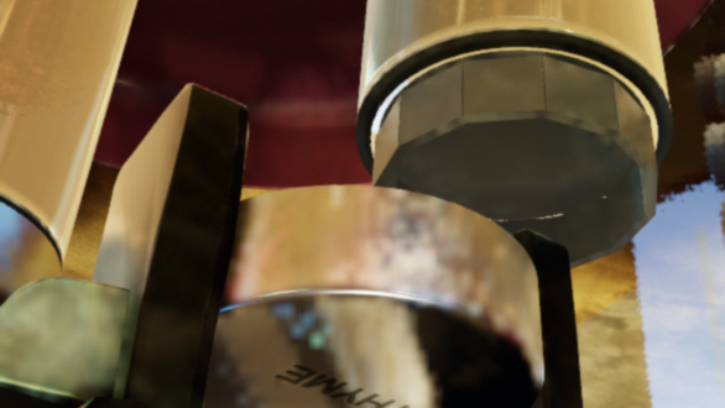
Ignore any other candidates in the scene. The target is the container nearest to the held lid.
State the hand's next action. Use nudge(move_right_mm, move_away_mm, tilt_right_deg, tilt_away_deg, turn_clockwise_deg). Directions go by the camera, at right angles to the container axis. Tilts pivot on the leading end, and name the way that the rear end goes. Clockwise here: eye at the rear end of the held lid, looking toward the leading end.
nudge(19.9, 3.5, -1, -1, 0)
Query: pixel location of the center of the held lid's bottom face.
[354, 290]
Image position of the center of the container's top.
[516, 202]
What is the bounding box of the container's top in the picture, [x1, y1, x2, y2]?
[372, 109, 657, 277]
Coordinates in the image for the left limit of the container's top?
[371, 200]
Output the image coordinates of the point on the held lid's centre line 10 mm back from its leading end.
[350, 368]
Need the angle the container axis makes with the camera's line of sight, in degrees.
55 degrees
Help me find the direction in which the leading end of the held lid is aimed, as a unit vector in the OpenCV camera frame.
[-0.03, -0.79, 0.62]
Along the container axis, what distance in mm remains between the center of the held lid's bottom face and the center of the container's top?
16 mm
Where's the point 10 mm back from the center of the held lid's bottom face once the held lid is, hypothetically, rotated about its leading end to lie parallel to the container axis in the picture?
[347, 368]
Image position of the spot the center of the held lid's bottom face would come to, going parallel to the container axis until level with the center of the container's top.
[362, 183]
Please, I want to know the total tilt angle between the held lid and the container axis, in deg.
1 degree
